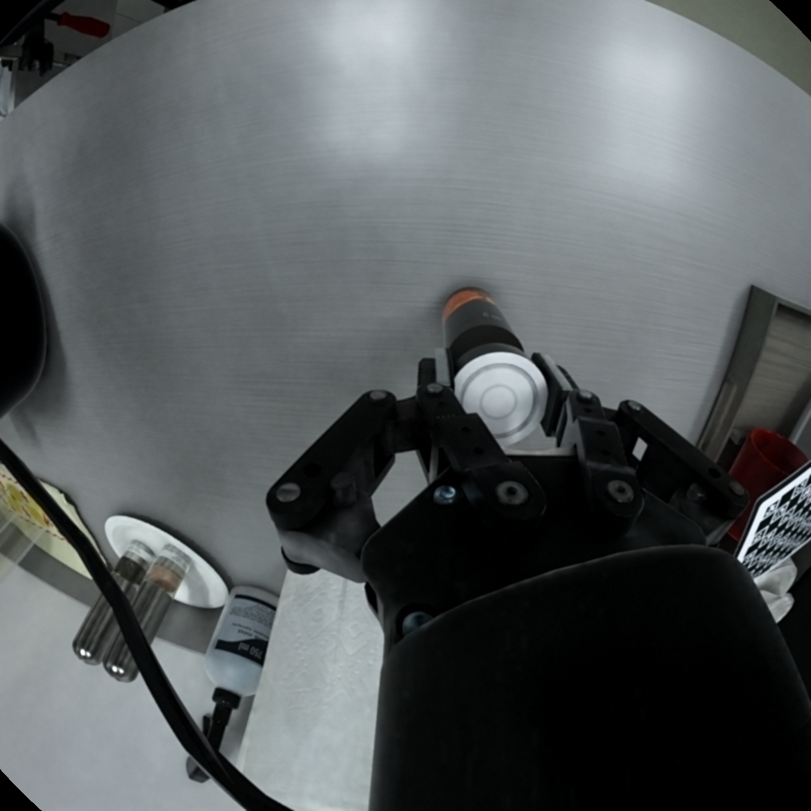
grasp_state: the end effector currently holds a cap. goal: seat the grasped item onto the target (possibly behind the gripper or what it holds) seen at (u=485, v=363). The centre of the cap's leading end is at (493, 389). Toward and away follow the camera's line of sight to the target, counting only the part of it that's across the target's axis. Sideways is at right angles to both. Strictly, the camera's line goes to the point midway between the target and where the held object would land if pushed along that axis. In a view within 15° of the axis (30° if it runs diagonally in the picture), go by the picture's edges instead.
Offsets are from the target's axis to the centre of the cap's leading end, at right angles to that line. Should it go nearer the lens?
No
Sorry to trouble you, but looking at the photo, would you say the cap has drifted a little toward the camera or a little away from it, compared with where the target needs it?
toward
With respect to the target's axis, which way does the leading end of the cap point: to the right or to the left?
left
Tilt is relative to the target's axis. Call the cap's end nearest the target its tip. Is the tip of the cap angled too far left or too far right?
Too far left
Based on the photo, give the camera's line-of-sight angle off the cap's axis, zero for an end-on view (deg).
25 degrees
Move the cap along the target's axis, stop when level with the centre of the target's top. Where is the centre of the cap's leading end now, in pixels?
(484, 358)
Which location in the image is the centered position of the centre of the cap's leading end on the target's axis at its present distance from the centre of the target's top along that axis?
(495, 394)
